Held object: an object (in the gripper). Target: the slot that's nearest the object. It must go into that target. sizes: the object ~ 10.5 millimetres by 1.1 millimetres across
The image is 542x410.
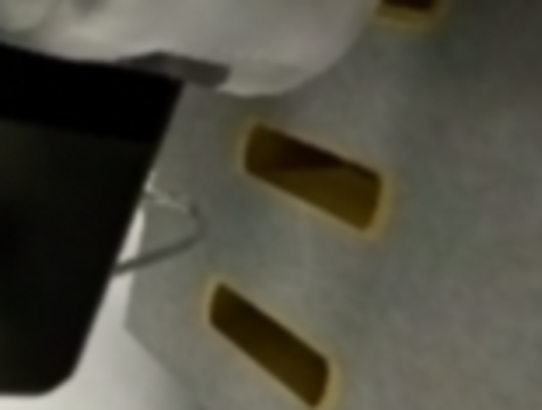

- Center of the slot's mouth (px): x=305, y=172
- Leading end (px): x=195, y=204
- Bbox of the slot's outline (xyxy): [240, 119, 386, 235]
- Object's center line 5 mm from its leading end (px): x=149, y=220
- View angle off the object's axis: 58.0°
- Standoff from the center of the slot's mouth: 12.9 mm
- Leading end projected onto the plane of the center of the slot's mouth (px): x=300, y=198
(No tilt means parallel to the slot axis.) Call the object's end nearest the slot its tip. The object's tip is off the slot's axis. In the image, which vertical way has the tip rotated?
Up
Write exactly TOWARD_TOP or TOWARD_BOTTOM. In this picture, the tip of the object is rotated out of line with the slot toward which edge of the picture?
TOWARD_TOP
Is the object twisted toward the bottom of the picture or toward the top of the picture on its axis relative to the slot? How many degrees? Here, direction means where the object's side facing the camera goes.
Down, 0.7°
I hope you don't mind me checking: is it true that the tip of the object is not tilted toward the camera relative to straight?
No
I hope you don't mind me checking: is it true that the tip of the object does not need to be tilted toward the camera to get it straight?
Yes
